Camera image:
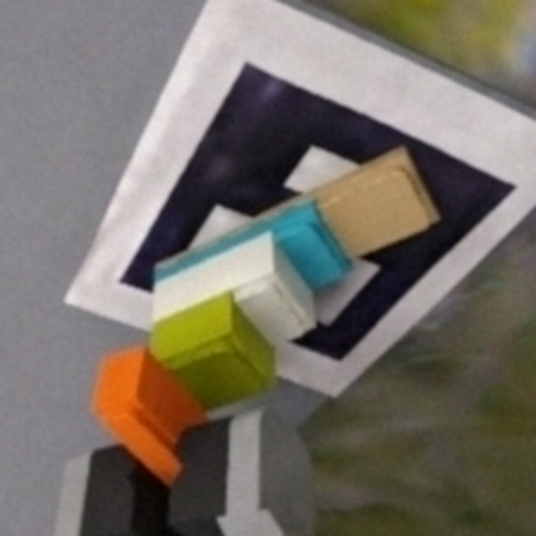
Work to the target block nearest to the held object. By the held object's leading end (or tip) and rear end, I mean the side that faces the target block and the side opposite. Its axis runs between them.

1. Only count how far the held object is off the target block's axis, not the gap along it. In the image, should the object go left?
No
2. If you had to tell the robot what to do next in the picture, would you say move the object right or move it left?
I'd say move it right.
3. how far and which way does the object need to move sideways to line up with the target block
5.8 mm right
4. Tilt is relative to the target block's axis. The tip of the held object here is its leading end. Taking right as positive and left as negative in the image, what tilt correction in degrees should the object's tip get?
-5°
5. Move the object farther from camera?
Yes
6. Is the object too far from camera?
No
